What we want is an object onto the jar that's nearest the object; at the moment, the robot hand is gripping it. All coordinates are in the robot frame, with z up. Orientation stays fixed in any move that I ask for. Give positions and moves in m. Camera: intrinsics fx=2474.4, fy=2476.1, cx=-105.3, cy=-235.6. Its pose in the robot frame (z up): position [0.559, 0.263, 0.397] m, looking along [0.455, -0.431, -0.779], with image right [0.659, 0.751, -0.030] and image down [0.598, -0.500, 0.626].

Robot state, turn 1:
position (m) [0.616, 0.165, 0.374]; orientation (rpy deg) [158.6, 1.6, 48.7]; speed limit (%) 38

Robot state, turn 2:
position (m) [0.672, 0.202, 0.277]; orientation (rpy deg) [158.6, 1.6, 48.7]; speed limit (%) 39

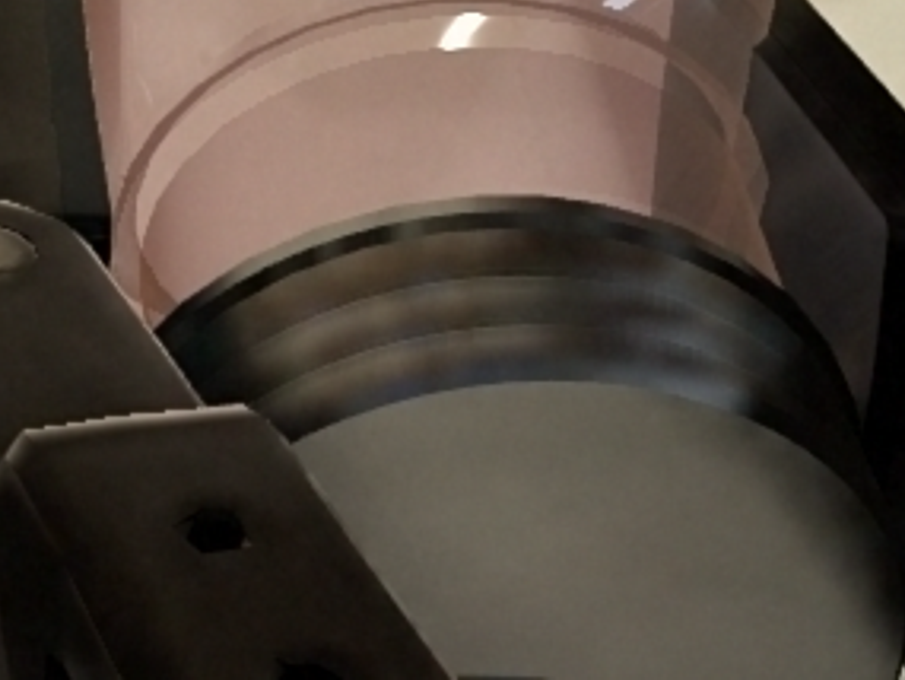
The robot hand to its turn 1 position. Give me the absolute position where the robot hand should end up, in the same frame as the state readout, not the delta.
[0.616, 0.165, 0.374]
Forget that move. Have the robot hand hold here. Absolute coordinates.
[0.672, 0.202, 0.277]
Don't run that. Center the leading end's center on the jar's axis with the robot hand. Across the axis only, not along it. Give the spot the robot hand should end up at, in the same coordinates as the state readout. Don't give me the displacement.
[0.672, 0.204, 0.277]
